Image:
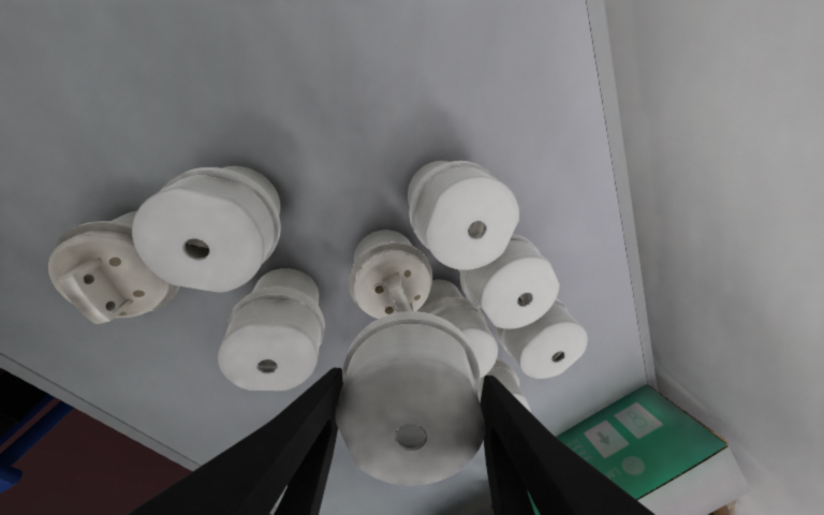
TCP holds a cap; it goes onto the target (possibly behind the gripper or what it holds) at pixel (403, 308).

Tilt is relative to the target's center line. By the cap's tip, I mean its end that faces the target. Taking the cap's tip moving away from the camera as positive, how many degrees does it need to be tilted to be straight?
-15°
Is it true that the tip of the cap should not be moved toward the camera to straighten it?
No
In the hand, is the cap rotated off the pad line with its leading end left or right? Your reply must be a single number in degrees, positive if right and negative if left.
-1
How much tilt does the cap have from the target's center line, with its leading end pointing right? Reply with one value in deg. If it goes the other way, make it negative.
8
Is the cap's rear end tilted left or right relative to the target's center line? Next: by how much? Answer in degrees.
8° left
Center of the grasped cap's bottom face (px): (411, 372)
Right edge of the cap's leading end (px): (476, 357)
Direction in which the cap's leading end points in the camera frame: [0.00, -0.24, 0.97]
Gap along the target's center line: 41.1 mm
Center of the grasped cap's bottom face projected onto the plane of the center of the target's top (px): (395, 309)
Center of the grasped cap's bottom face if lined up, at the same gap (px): (422, 370)
